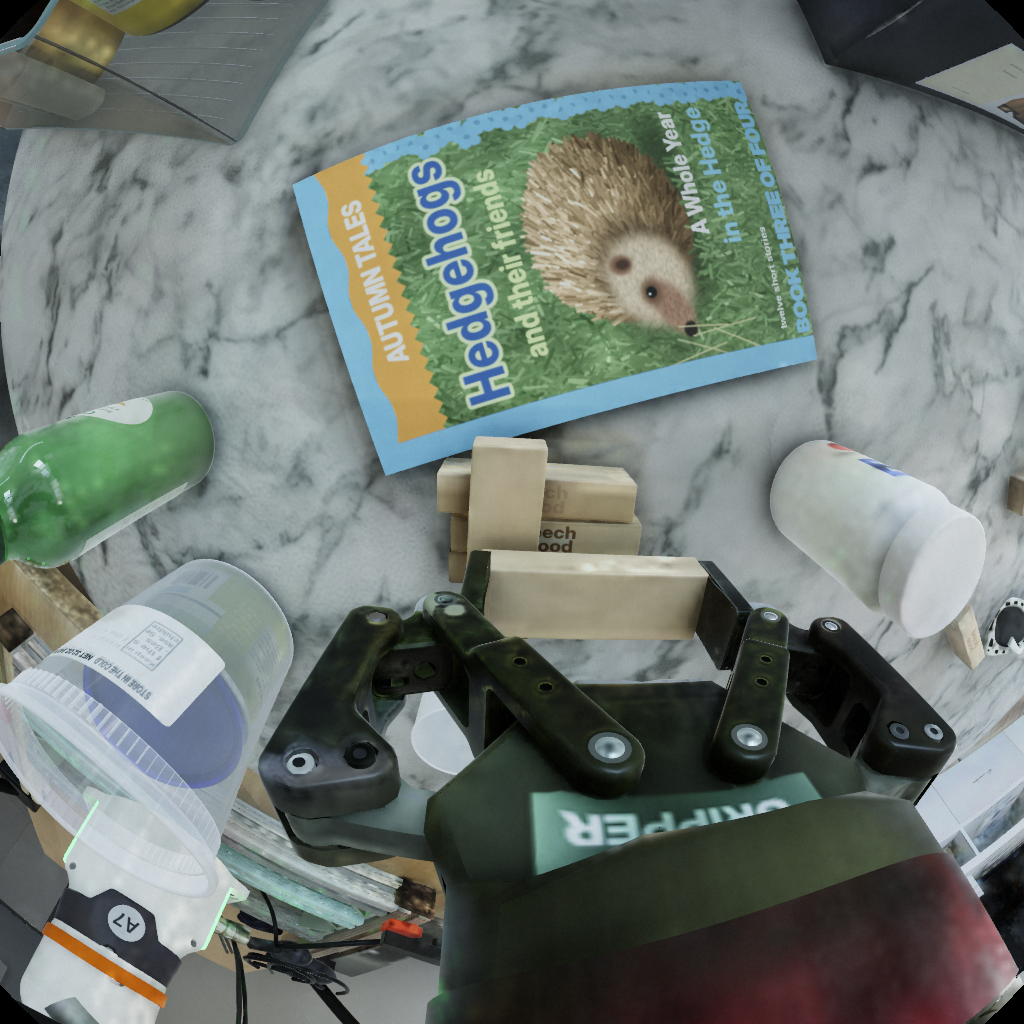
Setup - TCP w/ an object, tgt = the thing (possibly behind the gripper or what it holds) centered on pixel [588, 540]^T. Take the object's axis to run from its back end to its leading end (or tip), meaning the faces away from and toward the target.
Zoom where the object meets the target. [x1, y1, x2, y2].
[430, 440, 730, 740]
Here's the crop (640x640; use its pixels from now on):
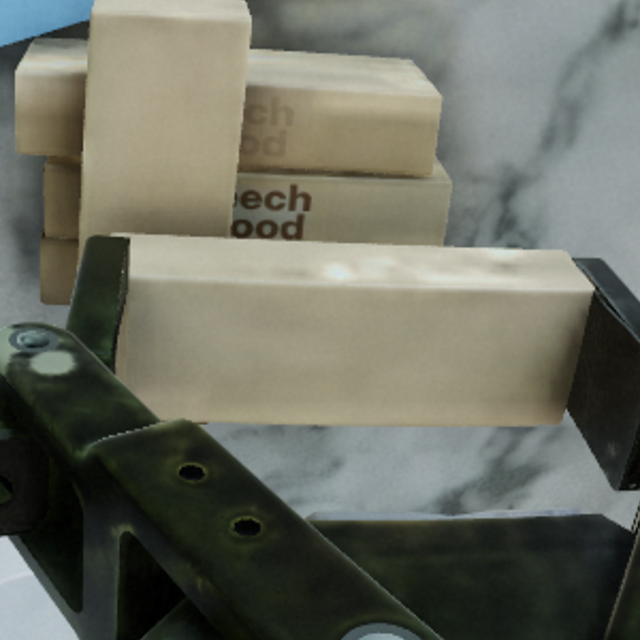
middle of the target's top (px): (338, 214)
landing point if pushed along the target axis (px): (319, 249)
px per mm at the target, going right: 5.5
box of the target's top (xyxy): [221, 171, 455, 254]
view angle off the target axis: 25°

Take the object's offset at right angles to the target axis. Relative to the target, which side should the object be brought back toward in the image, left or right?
Right
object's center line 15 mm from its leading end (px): (350, 358)
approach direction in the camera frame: [0.00, -0.35, 0.94]

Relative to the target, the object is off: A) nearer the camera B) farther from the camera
B
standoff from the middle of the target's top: 2.3 cm
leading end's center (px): (337, 311)

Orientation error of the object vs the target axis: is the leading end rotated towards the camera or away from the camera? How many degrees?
away, 1°

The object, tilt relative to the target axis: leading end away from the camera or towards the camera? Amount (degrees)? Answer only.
away, 1°
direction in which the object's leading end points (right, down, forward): [0.01, -0.33, 0.94]

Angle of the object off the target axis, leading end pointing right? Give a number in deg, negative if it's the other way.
0

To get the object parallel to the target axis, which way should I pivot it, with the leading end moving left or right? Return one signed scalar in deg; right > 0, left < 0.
0
